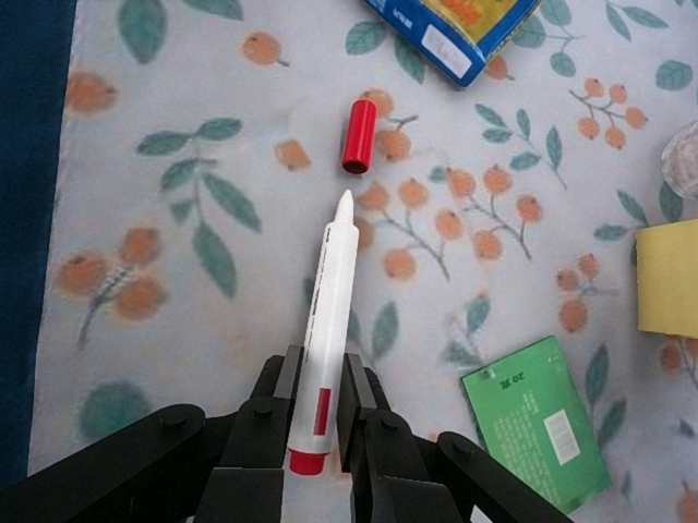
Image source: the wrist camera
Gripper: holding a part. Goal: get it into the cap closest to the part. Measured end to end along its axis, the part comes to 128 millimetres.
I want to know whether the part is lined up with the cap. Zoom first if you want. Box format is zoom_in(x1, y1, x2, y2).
zoom_in(290, 140, 410, 260)
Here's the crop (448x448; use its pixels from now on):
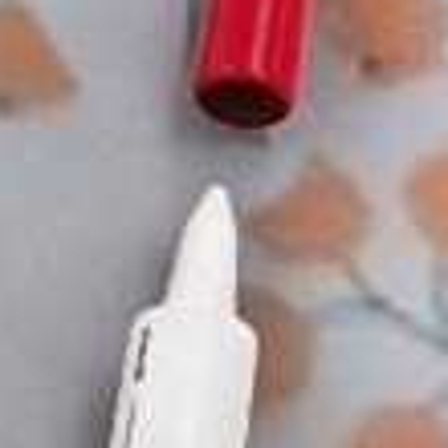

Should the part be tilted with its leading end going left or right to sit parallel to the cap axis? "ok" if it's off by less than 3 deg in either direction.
ok
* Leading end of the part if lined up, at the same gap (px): [228, 187]
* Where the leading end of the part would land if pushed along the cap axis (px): [230, 110]
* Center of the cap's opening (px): [241, 105]

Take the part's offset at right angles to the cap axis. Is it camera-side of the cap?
No.

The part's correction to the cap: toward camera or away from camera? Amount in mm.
Toward camera, 2.4 mm.
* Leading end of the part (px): [217, 191]
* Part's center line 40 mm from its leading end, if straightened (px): [176, 445]

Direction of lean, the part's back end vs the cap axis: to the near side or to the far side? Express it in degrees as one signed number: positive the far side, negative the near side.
-15

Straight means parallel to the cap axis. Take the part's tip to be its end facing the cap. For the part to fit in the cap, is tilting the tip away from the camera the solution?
No
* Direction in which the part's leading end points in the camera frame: [0.12, -0.91, 0.40]
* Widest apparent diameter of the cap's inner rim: 90 px
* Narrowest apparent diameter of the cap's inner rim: 45 px
